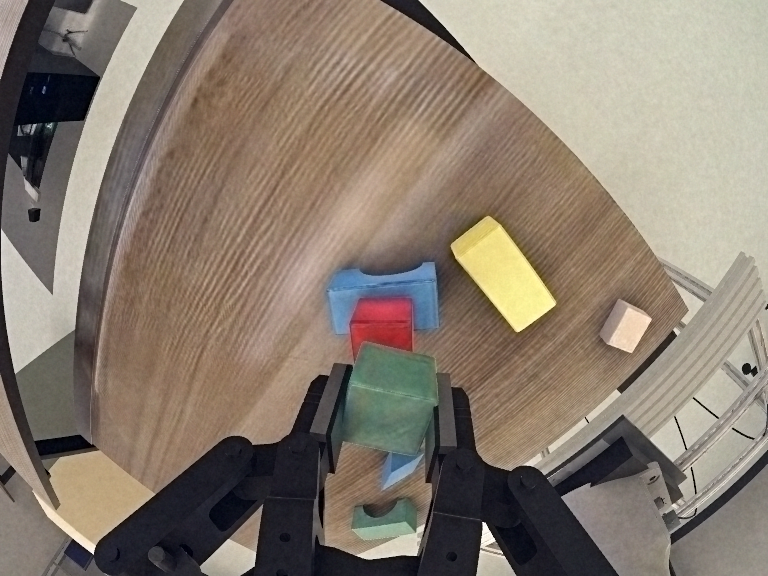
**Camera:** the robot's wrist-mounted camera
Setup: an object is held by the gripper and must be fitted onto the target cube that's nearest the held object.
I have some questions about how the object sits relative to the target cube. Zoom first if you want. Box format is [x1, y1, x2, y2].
[280, 270, 470, 460]
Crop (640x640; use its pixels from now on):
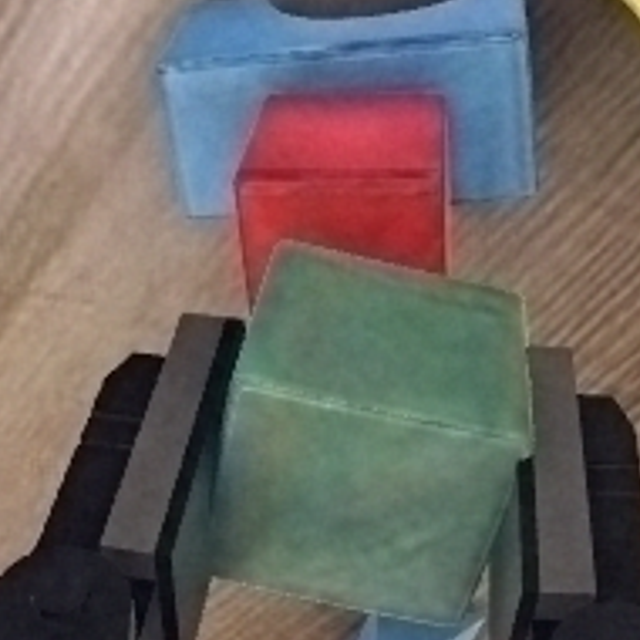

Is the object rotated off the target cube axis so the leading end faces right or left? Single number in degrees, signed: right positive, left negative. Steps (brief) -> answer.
Leading end at (376, 360)
20 mm back along its center line: (363, 466)
If it were straight, that would be at (365, 469)
The difference has a component of 2.5 px left
At about 9.21 px/mm, that's 2.5 / 9.21 = 0.3 mm
Its rear end leans asin(0.3 / 20) = 1° that way, so its leading end points right
Answer: 1

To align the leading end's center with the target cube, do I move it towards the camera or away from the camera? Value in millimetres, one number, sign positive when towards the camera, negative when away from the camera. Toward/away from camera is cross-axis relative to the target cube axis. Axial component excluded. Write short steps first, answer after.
Leading end at (376, 360), target cube at (343, 269)
Gap along the axis ≈ 23.2 mm
Pushed straight on, it lands at (386, 261)
Its miss has a component of 13.2 px towards the camera
Scale that way ≈ 5.96 px/mm
Offset = 13.2 / 5.96 = 2.2 mm
Answer: -2.2

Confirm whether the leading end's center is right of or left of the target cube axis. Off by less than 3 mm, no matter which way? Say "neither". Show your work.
Leading end at (376, 360), target cube at (343, 269)
Gap along the axis ≈ 23.2 mm
Pushed straight on, it lands at (386, 261)
Its miss has a component of 42.0 px right
Scale that way ≈ 7.11 px/mm
Offset = 42.0 / 7.11 = 5.9 mm
Answer: Right

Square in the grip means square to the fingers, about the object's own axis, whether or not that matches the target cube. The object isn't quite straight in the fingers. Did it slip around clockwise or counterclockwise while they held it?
It slipped around clockwise, 9 degrees.

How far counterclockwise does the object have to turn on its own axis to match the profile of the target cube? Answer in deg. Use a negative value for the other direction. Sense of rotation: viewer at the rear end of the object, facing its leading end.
15

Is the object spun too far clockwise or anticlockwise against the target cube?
clockwise

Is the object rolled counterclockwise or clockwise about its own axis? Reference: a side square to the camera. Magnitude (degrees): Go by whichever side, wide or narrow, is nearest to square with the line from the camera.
7° clockwise

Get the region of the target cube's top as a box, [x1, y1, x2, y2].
[230, 180, 447, 350]

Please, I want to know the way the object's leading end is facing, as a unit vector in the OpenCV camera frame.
[0.09, -0.35, 0.93]

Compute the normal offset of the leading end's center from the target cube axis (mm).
6.3
